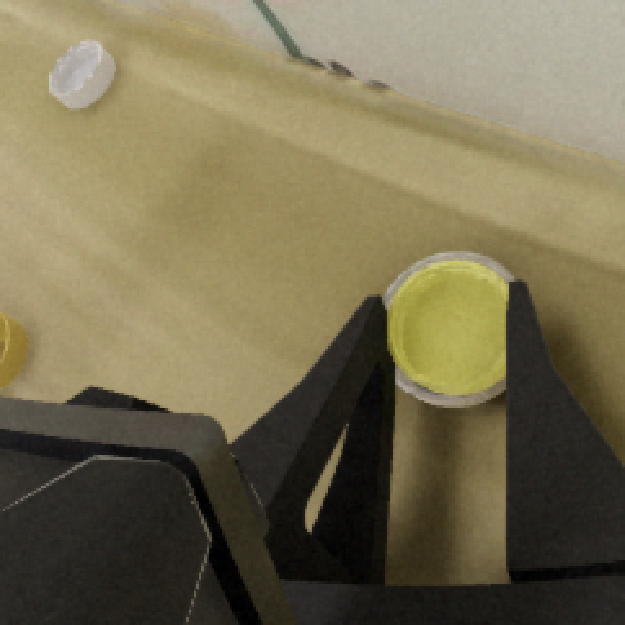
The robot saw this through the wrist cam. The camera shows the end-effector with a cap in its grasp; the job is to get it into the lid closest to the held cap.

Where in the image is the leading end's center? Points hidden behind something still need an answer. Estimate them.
(460, 333)
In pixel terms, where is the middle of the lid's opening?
(448, 323)
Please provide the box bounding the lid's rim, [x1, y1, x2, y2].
[377, 255, 522, 395]
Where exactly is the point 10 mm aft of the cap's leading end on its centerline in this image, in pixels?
(451, 325)
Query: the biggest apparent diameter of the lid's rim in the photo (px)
151 px
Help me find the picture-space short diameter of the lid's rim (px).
134 px
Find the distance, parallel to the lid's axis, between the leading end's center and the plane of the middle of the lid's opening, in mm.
10.4 mm
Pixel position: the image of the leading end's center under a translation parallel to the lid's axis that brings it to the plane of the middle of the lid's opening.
(472, 345)
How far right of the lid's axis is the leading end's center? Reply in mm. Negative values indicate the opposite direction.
+5.9
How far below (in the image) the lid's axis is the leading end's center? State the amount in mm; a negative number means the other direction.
+6.8
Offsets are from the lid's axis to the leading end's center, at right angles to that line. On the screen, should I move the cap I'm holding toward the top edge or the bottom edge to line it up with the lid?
top
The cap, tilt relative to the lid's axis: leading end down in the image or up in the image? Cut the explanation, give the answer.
up
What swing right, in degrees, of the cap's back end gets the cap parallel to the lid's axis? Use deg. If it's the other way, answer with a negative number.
-4.2
